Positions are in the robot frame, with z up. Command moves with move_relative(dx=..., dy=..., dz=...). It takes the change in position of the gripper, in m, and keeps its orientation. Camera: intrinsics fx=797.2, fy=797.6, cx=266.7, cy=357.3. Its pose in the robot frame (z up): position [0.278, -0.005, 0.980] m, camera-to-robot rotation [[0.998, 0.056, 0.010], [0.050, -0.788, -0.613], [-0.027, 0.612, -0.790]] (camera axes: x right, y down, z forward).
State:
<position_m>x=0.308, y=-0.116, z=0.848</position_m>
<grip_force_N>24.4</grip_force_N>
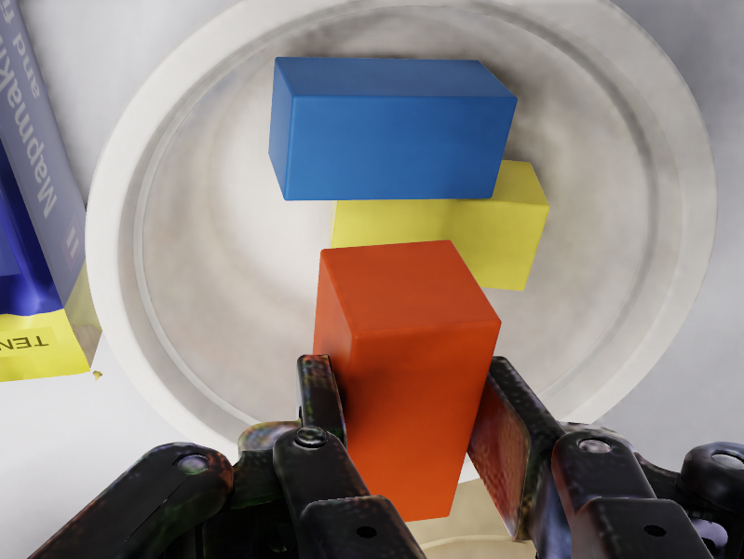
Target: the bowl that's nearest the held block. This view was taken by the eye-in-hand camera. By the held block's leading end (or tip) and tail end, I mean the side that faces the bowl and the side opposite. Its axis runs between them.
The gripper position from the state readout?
x=0.308, y=-0.116, z=0.848
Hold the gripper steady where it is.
move_relative(dx=0.000, dy=0.000, dz=0.000)
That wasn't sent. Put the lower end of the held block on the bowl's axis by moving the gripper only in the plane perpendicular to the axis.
move_relative(dx=0.007, dy=0.003, dz=0.000)
